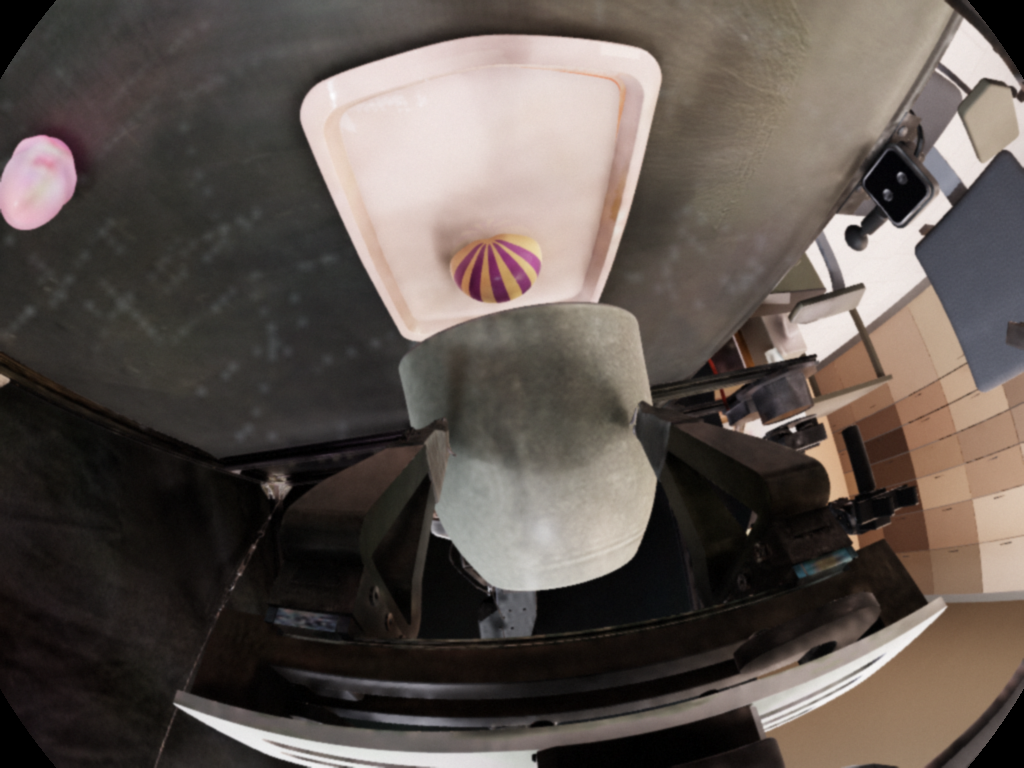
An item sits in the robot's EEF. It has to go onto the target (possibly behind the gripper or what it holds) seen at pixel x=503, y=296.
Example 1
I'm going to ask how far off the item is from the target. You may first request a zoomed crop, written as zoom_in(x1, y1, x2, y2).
zoom_in(340, 120, 710, 490)
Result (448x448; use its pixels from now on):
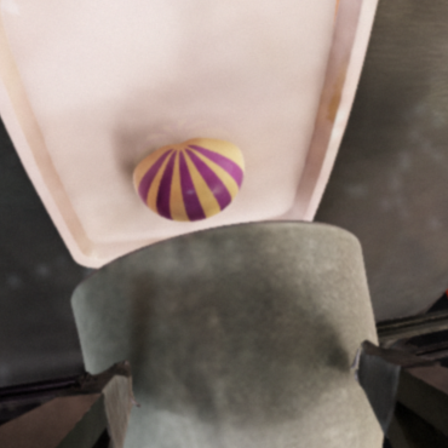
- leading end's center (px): (218, 279)
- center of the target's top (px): (197, 213)
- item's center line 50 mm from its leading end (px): (241, 395)
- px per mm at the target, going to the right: 2.1
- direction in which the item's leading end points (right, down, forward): [-0.18, -0.96, 0.21]
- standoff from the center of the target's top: 0.041 m
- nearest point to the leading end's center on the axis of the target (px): (213, 289)
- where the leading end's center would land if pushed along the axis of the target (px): (202, 202)
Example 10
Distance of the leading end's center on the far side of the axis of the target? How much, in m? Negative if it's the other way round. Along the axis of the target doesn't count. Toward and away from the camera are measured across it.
-0.009
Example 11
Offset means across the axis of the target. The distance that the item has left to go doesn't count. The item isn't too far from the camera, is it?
No, it isn't.
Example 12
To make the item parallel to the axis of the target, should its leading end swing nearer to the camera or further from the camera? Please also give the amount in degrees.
further, 9 degrees
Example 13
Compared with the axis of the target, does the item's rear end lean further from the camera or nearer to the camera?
further
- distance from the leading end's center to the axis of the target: 0.010 m
